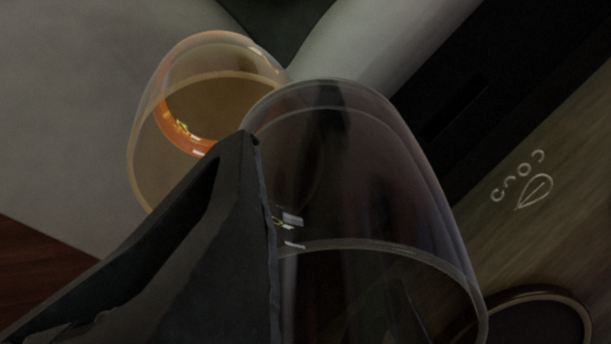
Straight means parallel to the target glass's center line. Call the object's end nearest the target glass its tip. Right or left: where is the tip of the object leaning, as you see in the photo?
right

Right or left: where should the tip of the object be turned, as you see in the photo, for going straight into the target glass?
left

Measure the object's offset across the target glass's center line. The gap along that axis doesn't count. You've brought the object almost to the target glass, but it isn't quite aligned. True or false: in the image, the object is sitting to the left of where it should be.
False

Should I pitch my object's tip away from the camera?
Yes.

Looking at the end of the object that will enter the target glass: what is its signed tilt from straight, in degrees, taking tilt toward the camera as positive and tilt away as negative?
6°

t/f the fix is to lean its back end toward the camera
true
